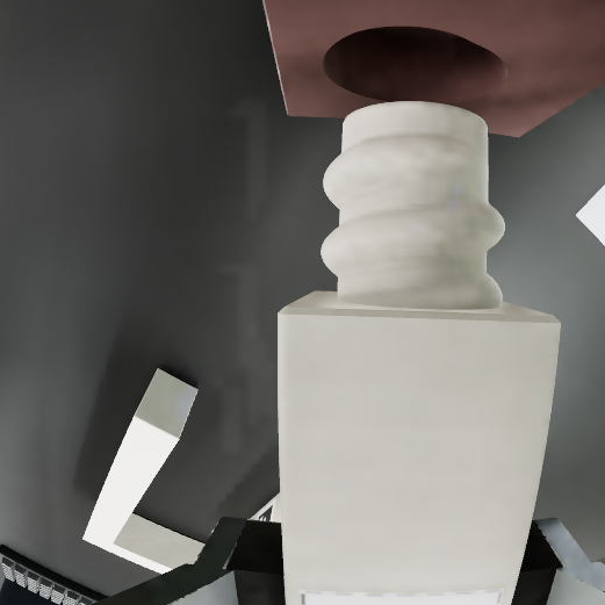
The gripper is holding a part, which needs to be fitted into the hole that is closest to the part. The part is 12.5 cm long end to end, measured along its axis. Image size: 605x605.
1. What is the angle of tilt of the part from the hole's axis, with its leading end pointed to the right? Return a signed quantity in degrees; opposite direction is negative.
-1
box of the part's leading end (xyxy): [342, 99, 487, 143]
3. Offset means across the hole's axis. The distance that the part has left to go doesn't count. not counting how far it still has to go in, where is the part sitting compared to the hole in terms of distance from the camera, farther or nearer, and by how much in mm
farther, 2.7 mm
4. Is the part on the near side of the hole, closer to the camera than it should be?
No
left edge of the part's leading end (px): (343, 124)
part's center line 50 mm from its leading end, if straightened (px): (398, 468)
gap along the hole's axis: 0.0074 m
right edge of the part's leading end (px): (486, 128)
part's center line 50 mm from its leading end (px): (401, 466)
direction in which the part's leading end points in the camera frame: [0.03, -0.99, -0.13]
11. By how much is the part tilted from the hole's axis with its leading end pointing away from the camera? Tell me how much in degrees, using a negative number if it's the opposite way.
-1
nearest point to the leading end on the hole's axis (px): (416, 118)
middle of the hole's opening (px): (417, 70)
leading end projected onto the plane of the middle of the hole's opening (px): (415, 78)
